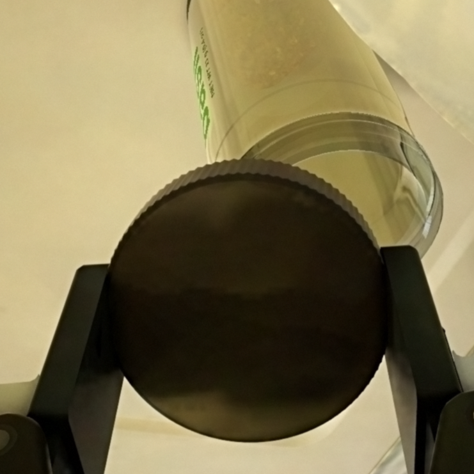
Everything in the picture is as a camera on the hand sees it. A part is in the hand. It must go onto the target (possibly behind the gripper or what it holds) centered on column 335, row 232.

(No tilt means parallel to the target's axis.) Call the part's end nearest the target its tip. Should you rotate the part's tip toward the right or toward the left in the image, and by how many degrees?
Toward the left, 5°

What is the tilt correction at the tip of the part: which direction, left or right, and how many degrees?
Left, 5°

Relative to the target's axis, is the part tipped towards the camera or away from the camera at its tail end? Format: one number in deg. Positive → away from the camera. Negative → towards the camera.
-26

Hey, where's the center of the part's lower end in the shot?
[250, 290]

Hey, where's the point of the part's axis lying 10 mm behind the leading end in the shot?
[247, 310]

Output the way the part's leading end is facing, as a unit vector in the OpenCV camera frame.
[0.04, -0.29, 0.96]

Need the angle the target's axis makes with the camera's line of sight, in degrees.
43°

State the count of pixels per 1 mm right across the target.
5.0

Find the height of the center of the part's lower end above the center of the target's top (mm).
11 mm

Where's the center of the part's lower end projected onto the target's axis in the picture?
[348, 271]

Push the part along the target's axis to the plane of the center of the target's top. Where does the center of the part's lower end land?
[242, 250]
